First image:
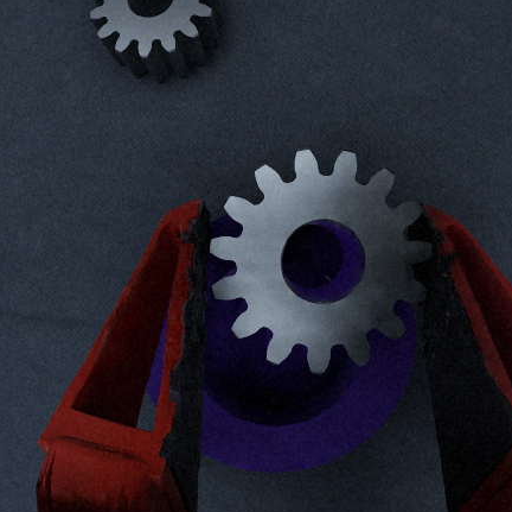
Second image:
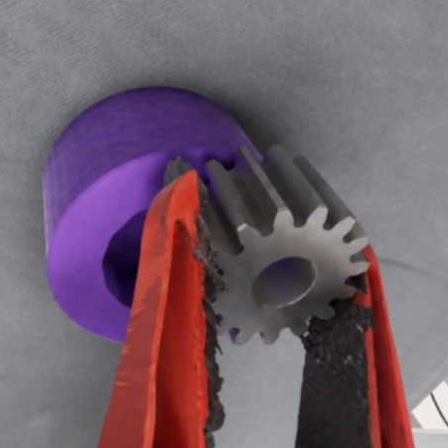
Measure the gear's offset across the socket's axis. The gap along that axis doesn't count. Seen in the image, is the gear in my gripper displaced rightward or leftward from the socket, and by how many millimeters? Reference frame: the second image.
Rightward, 21.9 mm

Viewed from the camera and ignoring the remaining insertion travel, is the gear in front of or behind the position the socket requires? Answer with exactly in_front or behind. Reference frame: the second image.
in_front

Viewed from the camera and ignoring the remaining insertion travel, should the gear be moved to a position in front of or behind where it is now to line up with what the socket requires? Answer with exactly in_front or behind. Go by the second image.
behind

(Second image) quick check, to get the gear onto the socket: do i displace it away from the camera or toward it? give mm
away from the camera, 10.4 mm
